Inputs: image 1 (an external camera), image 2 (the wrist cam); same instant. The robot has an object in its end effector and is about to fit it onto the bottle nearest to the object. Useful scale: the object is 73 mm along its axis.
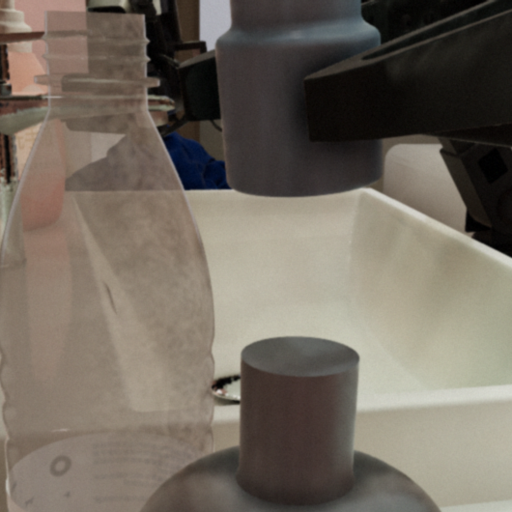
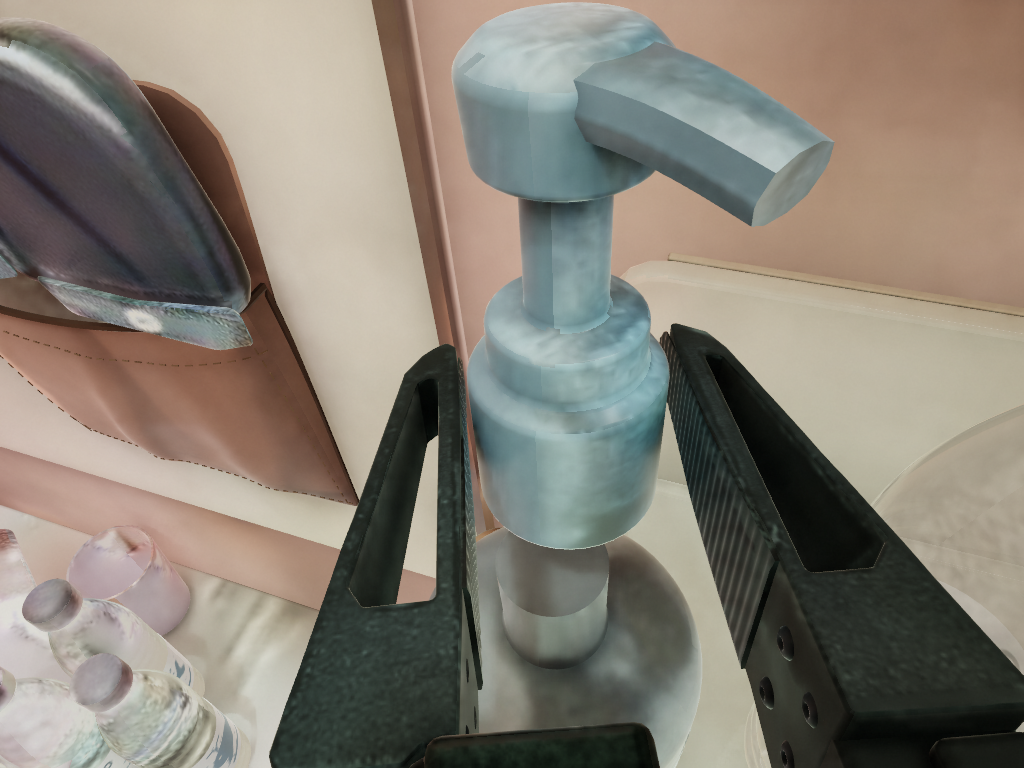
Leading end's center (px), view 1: (305, 180)
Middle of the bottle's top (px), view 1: (300, 355)
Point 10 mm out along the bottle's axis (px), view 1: (302, 306)
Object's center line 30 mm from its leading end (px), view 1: (295, 10)
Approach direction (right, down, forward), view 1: [-0.03, 0.94, 0.35]
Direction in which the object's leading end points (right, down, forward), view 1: [0.06, 0.91, 0.40]
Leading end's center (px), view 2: (567, 478)
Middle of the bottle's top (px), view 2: (552, 562)
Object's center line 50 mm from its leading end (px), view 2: (565, 215)
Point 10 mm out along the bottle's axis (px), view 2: (551, 538)
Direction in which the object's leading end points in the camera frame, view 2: [0.06, 0.74, 0.67]
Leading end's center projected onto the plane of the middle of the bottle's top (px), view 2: (569, 570)
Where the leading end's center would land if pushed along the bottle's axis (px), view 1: (298, 348)
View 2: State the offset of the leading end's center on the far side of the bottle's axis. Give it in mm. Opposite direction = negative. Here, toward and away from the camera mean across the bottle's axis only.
-1.9
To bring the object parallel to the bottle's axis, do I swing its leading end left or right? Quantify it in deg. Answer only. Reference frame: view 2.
Right, 0.3 degrees
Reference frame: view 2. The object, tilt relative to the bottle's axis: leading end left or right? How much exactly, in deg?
Left, 0.3 degrees
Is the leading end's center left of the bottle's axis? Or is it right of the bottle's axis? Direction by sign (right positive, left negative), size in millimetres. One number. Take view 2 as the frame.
3.4
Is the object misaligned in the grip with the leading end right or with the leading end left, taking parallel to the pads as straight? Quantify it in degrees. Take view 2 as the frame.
Right, 0.4 degrees
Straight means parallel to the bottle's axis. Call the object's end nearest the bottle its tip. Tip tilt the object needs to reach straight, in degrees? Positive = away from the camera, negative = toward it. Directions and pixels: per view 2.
+6.3°
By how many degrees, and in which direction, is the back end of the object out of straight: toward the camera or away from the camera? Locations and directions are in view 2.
6.3°, away from the camera
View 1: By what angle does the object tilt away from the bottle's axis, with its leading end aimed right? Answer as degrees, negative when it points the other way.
5.3
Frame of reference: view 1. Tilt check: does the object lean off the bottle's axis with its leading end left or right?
Right
